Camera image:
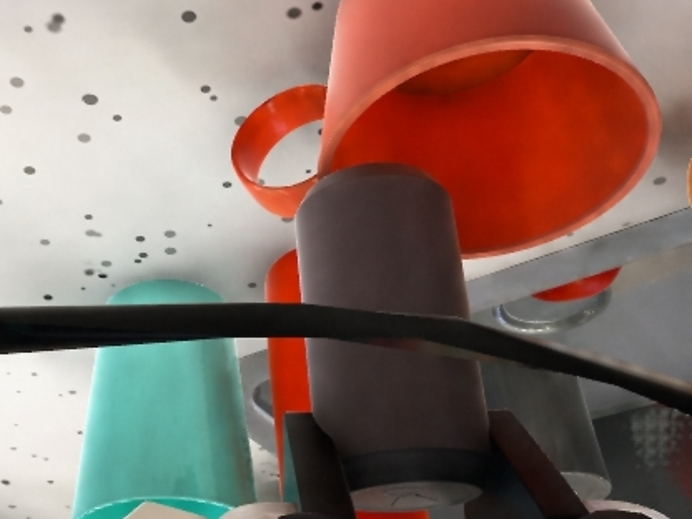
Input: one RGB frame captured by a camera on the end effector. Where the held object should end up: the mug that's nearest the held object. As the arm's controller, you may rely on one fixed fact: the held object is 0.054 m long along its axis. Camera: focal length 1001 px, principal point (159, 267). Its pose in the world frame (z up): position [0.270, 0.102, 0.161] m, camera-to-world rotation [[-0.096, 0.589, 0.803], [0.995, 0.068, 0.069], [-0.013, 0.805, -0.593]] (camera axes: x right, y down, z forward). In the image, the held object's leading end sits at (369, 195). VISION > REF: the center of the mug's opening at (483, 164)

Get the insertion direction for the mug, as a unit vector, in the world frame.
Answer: [0.00, 0.00, -1.00]
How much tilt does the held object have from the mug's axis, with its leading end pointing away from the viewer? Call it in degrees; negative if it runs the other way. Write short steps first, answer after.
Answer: Leading end at (369, 195)
50 mm back along its center line: (404, 471)
If it were straight, that would be at (406, 449)
The difference has a component of 27.6 px away from the viewer
At about 2.86 px/mm, that's 27.6 / 2.86 = 9.7 mm
Its back end leans asin(9.7 / 50) = 11° that way, so its leading end points toward the viewer
Answer: -11
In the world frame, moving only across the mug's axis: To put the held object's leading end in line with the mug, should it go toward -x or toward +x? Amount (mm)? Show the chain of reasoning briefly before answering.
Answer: Move to the right ≈ 20.2 mm, along [-0.41, 0.91, 0.00]
Move away from the viewer ≈ 1.4 mm, along [0.91, 0.41, 0.00]
x: 20.2 × -0.41 + 1.4 × 0.91 = -7.0 mm
Answer: 7.0 mm -x
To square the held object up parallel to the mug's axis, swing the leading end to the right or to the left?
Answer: Left
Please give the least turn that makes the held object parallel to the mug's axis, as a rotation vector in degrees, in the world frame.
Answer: [3, -11, 0]
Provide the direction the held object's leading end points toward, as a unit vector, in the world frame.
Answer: [-0.19, -0.05, -0.98]
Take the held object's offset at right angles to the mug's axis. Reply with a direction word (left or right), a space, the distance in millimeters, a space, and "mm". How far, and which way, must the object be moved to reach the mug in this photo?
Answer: right 20.2 mm
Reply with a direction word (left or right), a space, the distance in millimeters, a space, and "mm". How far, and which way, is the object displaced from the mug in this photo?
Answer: left 20.2 mm
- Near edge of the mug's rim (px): (470, 53)
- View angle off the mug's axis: 50 degrees
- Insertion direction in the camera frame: [0.01, -0.81, 0.59]
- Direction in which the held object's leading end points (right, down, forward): [-0.02, -0.90, 0.43]
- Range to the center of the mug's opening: 18.7 cm
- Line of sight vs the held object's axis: 62 degrees
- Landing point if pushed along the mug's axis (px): (367, 183)
